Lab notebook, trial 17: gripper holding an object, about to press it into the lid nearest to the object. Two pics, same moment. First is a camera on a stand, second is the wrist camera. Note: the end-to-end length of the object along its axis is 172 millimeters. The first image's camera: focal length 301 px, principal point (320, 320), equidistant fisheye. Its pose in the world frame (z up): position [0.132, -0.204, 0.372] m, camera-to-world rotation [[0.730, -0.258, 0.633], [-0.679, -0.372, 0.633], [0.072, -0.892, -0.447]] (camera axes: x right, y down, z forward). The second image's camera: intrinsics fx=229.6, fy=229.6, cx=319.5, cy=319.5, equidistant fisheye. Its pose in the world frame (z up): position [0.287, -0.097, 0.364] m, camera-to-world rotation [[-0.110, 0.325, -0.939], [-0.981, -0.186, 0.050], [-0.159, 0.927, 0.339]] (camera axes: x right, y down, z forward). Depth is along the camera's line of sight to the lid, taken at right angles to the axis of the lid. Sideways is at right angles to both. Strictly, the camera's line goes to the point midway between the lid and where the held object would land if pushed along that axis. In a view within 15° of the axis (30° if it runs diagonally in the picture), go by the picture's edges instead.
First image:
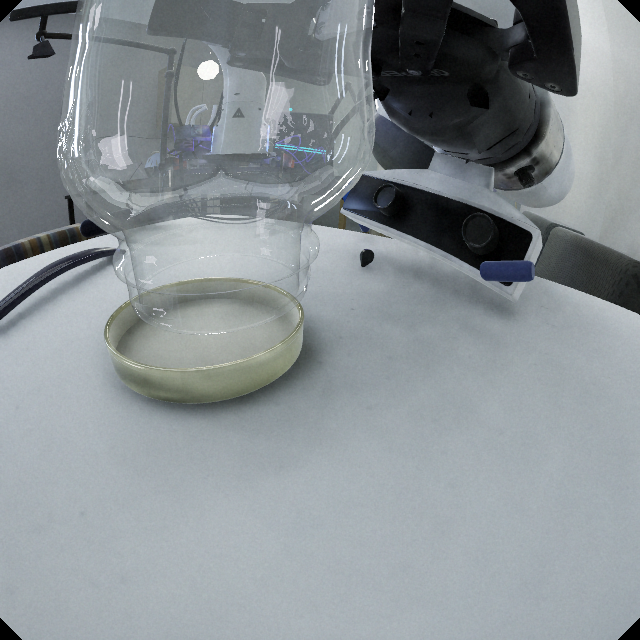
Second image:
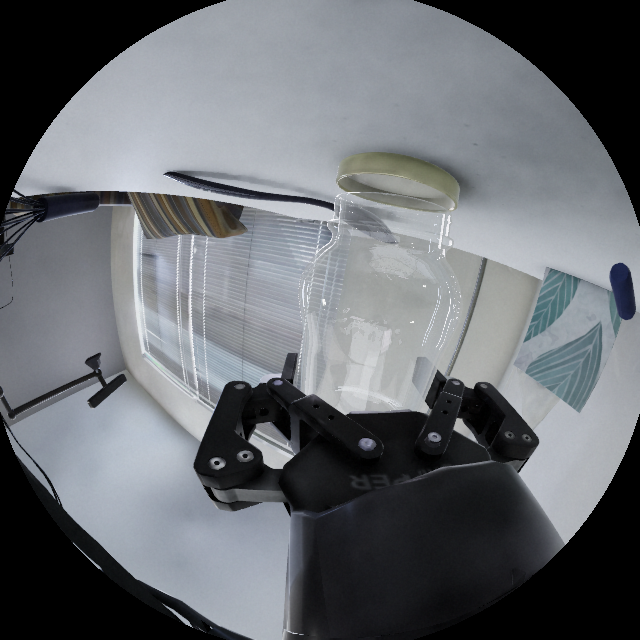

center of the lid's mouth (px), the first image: (202, 310)
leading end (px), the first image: (218, 284)
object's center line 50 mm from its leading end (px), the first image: (214, 125)
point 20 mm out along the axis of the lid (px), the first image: (197, 249)
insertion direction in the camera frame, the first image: [-0.07, 0.89, 0.45]
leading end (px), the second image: (393, 203)
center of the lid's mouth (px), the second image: (396, 195)
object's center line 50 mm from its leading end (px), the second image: (381, 297)
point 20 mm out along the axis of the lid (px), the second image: (390, 230)
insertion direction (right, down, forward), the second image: [0.16, -0.93, -0.34]
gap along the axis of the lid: 7 mm
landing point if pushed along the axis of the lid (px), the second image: (395, 191)
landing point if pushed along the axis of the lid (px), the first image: (219, 303)

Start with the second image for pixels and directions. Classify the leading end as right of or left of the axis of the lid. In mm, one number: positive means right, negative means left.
-1

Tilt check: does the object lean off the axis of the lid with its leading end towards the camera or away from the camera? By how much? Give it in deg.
towards, 4 degrees

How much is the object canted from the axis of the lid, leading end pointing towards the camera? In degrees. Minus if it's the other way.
4

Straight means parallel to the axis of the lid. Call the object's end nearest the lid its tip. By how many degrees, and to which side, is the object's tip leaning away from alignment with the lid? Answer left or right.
4 degrees, left

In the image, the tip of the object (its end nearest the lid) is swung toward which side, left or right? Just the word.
left

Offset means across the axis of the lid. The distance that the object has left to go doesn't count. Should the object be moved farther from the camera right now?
Yes

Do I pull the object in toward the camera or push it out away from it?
Push it out away from the camera, 8 mm.

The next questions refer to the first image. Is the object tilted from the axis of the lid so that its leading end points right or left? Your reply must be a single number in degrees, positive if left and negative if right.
-2

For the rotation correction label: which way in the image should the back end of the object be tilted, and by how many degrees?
Right, 2°

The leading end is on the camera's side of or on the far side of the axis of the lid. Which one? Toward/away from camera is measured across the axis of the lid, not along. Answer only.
far side

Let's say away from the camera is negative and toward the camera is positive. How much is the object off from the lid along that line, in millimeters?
-5 mm
